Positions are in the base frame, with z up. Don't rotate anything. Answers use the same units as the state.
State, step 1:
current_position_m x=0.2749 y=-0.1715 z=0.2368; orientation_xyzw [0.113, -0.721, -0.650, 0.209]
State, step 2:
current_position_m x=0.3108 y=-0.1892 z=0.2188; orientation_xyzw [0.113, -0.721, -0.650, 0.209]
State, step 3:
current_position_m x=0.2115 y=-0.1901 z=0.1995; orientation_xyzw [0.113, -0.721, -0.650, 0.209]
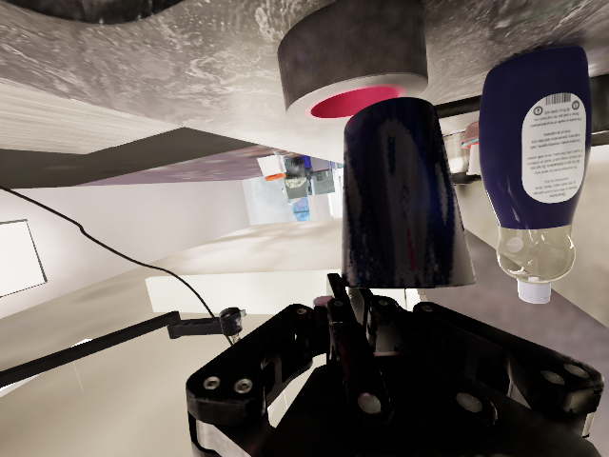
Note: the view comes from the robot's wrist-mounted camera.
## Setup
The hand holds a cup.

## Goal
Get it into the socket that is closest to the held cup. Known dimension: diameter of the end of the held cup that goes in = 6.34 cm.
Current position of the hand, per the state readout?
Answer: x=0.2115 y=-0.1901 z=0.1995
